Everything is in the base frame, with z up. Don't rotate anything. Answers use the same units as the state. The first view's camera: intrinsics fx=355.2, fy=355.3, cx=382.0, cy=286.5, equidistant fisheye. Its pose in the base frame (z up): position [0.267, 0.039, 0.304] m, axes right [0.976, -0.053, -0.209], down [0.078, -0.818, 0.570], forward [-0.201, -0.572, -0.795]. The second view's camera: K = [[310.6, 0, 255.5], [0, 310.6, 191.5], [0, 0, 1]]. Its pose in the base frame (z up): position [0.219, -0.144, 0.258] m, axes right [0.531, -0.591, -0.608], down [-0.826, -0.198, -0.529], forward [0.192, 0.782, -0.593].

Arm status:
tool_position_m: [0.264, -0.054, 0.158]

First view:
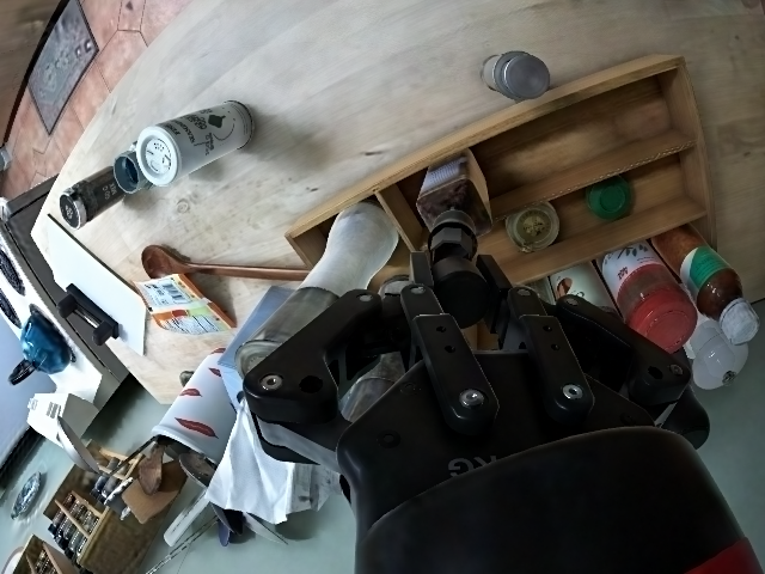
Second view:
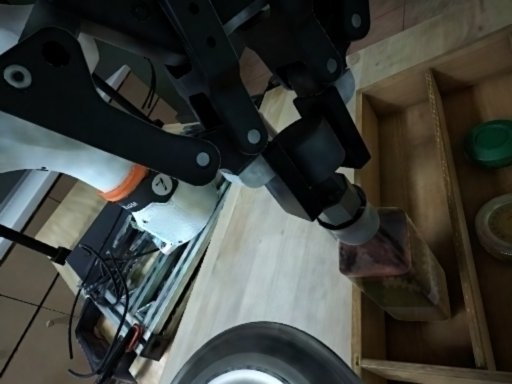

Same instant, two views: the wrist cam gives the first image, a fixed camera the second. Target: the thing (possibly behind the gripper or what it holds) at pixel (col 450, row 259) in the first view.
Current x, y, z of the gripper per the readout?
[0.264, -0.054, 0.158]
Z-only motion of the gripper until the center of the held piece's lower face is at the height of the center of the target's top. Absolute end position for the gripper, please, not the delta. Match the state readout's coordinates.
[0.264, -0.054, 0.142]
